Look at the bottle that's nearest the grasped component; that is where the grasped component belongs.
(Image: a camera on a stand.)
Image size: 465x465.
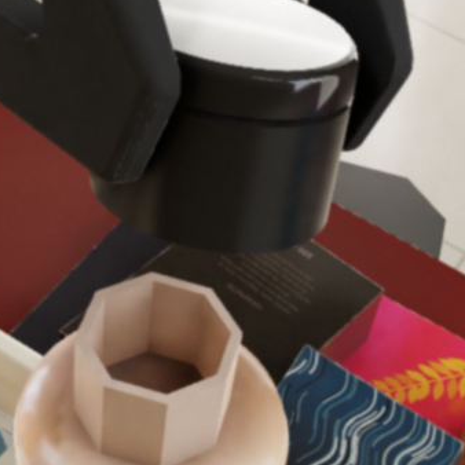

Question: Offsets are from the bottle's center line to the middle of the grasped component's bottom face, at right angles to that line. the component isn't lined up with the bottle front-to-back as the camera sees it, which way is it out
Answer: forward, toward the camera

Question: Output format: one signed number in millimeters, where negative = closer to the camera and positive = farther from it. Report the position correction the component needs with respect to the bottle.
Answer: 1.8

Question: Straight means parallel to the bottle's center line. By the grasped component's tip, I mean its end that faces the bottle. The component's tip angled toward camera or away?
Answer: toward

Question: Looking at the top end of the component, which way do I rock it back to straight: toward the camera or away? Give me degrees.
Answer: Toward the camera, 17°

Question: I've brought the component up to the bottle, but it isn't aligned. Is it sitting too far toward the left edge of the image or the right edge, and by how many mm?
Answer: The right edge, 4.0 mm

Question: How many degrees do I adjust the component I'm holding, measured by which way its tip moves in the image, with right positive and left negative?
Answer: 2°

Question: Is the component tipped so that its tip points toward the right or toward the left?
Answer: Its tip points toward the left.
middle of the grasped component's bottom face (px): (210, 191)
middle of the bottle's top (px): (159, 335)
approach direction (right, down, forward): [-0.15, 0.60, 0.78]
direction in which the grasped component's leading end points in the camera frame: [-0.19, 0.81, 0.56]

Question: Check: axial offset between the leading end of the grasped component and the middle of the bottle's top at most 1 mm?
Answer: no
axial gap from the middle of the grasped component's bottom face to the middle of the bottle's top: 28.7 mm
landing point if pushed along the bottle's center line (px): (188, 350)
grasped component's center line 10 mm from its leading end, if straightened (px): (220, 121)
